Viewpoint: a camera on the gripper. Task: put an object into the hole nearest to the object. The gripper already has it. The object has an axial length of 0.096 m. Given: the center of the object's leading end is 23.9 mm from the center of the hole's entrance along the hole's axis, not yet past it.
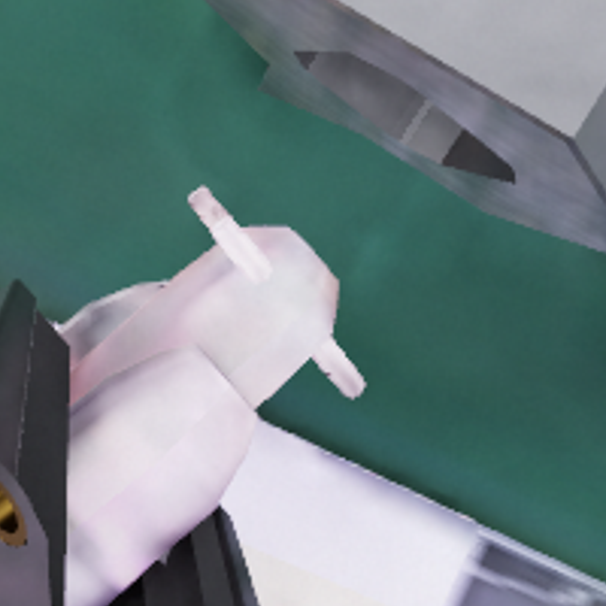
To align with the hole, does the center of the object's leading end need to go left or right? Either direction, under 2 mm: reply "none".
none
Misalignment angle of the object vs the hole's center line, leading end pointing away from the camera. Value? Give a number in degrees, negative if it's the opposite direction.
1
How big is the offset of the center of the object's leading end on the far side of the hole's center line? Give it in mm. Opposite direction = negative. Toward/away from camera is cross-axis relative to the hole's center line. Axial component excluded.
0
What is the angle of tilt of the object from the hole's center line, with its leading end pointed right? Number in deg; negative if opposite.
16
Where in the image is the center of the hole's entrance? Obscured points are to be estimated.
[399, 114]
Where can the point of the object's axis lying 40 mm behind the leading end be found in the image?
[91, 442]
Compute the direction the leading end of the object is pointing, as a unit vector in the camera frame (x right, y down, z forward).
[0.77, -0.63, 0.11]
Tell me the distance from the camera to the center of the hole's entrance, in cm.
13.7 cm
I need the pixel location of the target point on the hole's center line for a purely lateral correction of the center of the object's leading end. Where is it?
[309, 251]
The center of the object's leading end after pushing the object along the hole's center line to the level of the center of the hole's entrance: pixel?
[402, 116]
